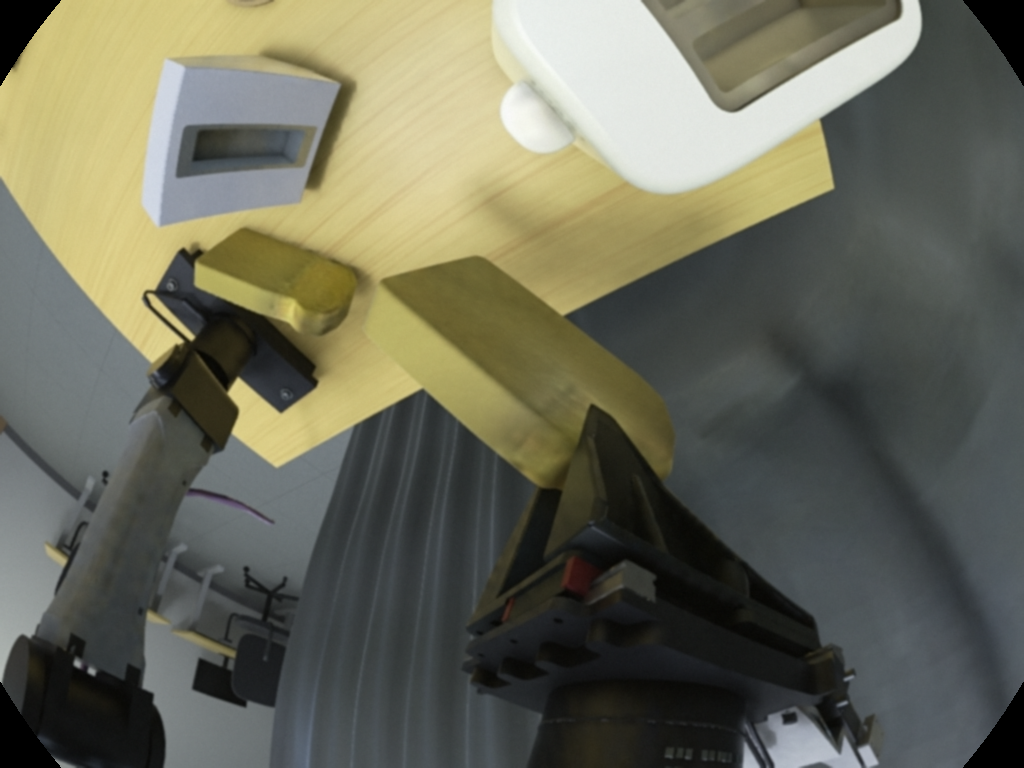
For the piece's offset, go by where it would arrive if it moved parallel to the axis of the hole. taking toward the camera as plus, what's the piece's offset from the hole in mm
-8.6 mm

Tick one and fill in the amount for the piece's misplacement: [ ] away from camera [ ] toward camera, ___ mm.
Away from camera, 8.6 mm

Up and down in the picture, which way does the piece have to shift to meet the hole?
Up
